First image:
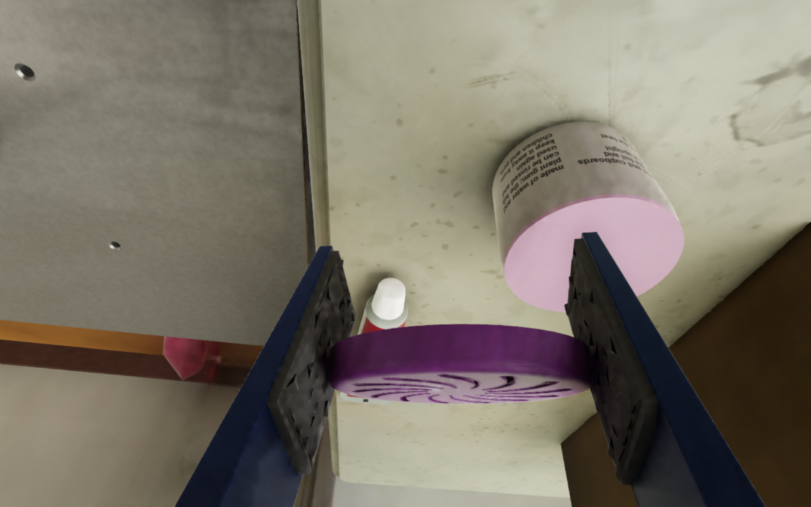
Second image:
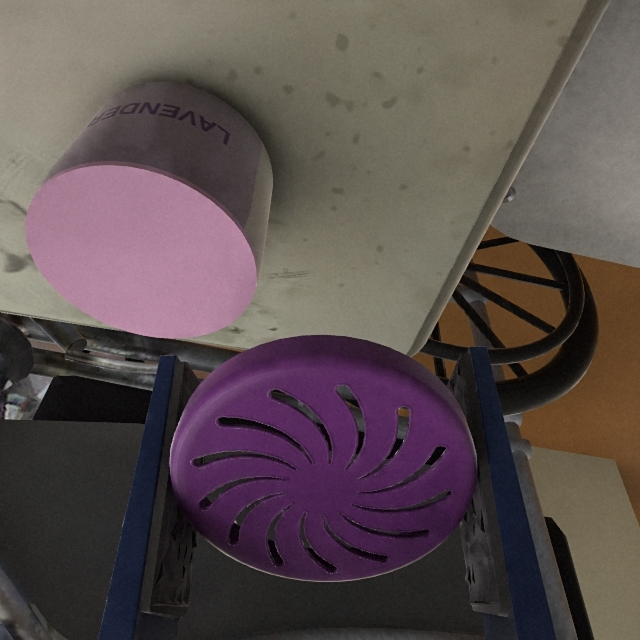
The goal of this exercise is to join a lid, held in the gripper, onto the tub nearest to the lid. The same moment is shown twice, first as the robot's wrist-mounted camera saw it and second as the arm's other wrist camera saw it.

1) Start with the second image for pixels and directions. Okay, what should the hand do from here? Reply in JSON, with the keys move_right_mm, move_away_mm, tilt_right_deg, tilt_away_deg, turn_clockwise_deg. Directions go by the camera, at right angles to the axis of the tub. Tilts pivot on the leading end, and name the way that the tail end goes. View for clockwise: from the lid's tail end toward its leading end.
{"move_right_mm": -49.1, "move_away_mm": -2.7, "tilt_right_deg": 4, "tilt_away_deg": 18, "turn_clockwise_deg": 0}
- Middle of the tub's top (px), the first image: (590,263)
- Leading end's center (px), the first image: (455,357)
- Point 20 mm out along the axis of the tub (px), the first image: (607,312)
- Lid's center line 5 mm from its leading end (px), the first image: (456,378)
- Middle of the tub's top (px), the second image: (144,265)
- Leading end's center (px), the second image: (322,459)
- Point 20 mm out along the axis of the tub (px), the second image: (120,324)
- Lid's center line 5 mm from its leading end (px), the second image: (322,477)
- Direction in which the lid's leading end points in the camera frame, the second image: [0.03, -0.49, 0.87]
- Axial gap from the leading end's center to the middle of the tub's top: 43 mm
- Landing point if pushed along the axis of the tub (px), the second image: (329,312)
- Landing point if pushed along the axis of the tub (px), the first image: (449,236)
